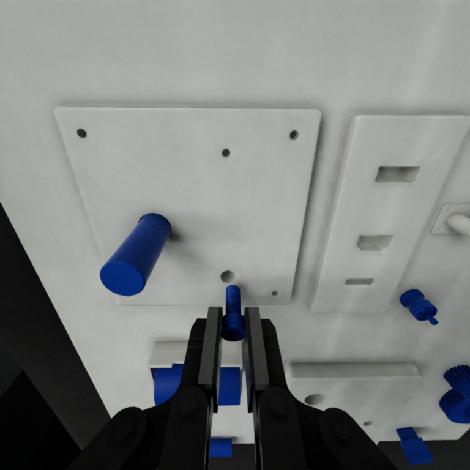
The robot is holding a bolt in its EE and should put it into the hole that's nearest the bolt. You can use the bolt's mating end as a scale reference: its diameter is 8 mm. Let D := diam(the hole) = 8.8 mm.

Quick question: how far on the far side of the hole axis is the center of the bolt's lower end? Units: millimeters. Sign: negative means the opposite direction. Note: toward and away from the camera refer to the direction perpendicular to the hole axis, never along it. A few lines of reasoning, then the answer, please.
Leading end at [233, 289], hole at [228, 276]
Gap along the axis ≈ 5.7 mm
Pushed straight in, it lands at [232, 282]
Its miss has a component of 5.9 px away from the camera
Scale that way ≈ 1.32 px/mm
Offset = 5.9 / 1.32 = 4.5 mm
Final answer: 4.5
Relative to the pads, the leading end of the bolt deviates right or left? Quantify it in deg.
1 deg left
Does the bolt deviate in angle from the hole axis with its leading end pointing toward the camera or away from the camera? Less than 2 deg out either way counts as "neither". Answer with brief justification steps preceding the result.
If it were straight, the bolt would be seen about 42° from end-on
It's seen about 48° from end-on
Its tail end leans 48 - 42 = 6° away from the camera, so its leading end points toward the camera
Final answer: Toward
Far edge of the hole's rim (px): [228, 282]
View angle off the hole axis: 39 deg
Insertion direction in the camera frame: [-0.02, -0.48, 0.88]
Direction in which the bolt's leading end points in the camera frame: [-0.02, -0.57, 0.82]
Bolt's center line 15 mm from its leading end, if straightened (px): [233, 309]
